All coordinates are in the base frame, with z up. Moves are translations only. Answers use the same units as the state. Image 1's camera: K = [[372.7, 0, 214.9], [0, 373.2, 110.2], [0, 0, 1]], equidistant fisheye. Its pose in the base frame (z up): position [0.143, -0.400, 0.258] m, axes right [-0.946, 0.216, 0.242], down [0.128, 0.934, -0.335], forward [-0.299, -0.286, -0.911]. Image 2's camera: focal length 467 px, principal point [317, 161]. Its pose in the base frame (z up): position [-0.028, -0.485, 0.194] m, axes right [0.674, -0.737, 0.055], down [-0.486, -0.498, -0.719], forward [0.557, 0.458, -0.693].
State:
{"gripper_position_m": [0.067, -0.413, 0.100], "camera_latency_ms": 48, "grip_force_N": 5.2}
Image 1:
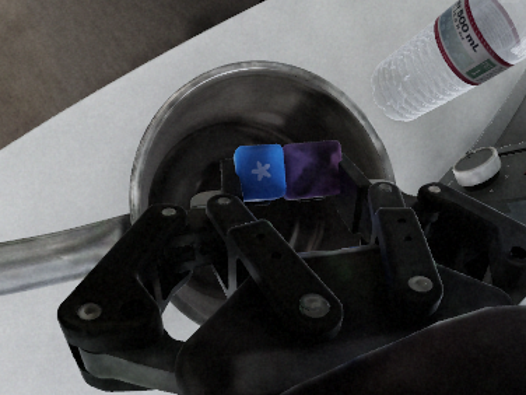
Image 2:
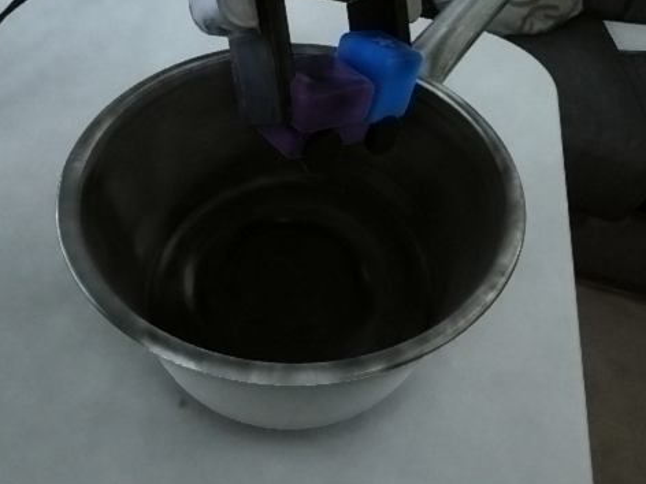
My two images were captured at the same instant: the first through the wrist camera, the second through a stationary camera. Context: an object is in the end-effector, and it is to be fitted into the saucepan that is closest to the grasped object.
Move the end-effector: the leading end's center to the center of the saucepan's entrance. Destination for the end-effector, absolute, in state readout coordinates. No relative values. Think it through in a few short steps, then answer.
Now at [0.067, -0.413, 0.100]
Move by [-0.004, 0.010, -0.008]
x: 0.067 - 0.004 = 0.063
y: -0.413 + 0.010 = -0.403
z: 0.100 - 0.008 = 0.092
So: [0.063, -0.403, 0.092]
